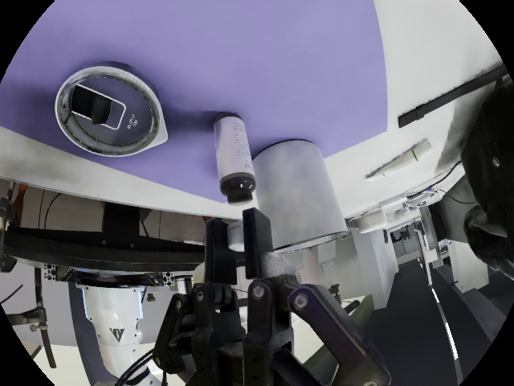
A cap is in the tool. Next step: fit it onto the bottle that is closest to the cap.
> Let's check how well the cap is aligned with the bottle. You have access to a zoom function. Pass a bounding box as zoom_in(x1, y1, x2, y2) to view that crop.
zoom_in(200, 150, 300, 250)
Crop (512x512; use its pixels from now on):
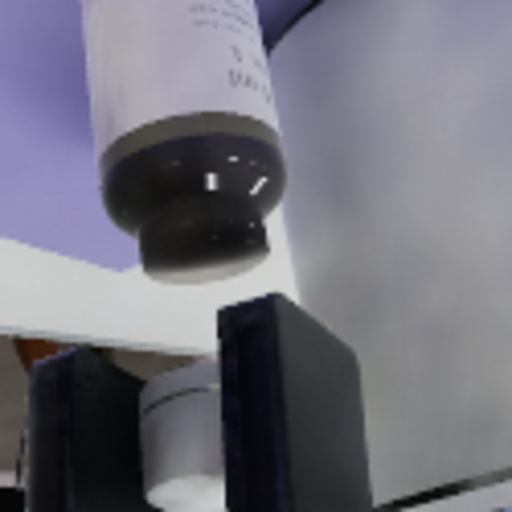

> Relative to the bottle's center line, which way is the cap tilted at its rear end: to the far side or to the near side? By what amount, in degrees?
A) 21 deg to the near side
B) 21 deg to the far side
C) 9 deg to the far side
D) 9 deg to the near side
D

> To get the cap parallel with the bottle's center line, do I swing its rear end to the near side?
no

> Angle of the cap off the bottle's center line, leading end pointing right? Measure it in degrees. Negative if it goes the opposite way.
+6

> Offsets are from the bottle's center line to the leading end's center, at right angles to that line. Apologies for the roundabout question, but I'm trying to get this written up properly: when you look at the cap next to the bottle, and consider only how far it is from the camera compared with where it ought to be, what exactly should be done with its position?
Move it closer to the camera

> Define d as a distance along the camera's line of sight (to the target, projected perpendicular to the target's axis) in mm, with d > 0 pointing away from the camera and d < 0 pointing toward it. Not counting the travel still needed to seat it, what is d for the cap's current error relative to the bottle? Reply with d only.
5.2

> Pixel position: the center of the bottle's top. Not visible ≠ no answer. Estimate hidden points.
[206, 261]

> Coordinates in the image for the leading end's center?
[227, 393]

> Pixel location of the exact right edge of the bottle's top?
[270, 250]

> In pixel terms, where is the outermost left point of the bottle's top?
[141, 271]

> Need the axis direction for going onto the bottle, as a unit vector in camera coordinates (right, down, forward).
[-0.18, -0.90, 0.39]

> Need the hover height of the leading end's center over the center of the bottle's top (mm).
15.6 mm

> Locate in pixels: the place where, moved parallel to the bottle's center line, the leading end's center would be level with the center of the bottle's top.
[208, 275]
